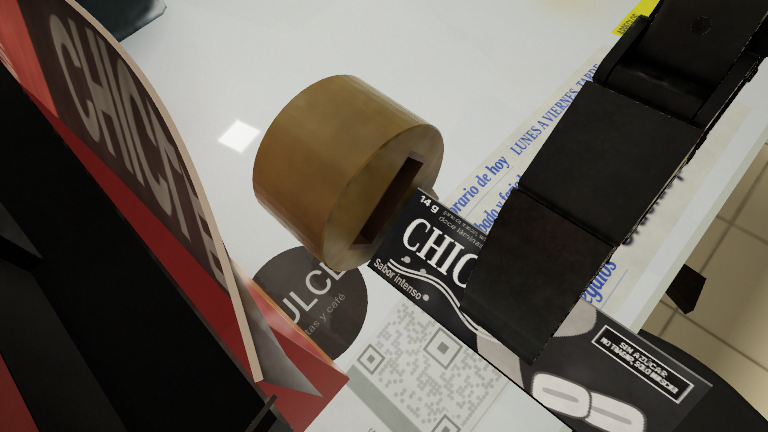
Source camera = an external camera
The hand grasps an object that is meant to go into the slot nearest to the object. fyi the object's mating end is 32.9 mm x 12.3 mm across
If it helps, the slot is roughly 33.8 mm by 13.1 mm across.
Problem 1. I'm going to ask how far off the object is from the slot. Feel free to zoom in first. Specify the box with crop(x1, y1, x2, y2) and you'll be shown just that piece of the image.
crop(260, 2, 690, 432)
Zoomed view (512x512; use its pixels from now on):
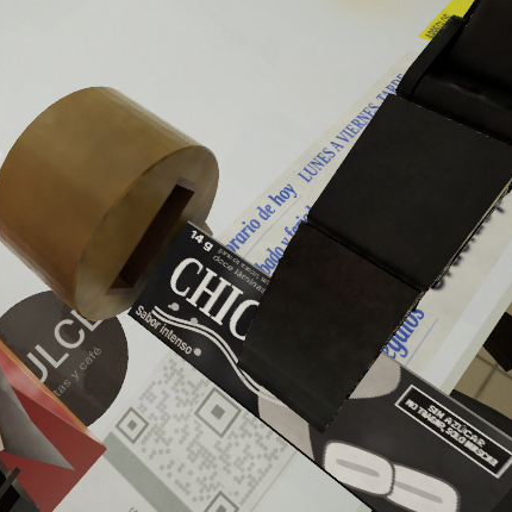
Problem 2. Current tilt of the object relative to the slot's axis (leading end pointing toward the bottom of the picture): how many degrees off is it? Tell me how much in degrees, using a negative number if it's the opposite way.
2
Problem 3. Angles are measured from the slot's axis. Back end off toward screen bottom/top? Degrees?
Toward screen top, 2°
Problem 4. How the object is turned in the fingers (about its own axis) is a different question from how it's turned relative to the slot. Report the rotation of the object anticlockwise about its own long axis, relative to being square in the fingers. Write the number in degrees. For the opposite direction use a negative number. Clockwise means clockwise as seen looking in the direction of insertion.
-11
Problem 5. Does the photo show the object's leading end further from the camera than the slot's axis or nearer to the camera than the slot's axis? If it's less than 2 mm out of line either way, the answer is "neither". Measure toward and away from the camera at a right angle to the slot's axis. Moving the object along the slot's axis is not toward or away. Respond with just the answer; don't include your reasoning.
further
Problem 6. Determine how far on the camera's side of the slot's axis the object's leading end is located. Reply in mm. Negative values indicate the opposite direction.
-16.1
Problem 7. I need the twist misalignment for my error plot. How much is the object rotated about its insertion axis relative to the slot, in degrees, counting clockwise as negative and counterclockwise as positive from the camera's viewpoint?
-9°
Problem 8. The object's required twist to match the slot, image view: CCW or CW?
CCW
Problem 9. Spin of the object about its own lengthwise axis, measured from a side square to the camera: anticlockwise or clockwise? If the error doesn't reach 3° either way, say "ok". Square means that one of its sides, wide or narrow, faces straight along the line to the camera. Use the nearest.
anticlockwise
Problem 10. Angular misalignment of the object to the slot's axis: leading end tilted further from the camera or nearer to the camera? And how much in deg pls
3° further
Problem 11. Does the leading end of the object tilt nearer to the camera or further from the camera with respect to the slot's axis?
further
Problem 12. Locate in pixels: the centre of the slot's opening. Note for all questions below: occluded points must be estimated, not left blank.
(152, 239)
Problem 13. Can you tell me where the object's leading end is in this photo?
(163, 269)
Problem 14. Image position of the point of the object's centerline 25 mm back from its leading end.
(227, 317)
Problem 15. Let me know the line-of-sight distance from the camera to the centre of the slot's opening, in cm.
14.5 cm
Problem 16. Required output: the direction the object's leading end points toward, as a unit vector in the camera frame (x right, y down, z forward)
[-0.72, -0.53, 0.44]
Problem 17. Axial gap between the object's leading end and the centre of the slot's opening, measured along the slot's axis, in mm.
1.7 mm
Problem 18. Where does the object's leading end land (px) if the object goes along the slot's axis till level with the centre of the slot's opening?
(158, 266)
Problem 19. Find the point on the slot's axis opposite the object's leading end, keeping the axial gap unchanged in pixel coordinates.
(157, 243)
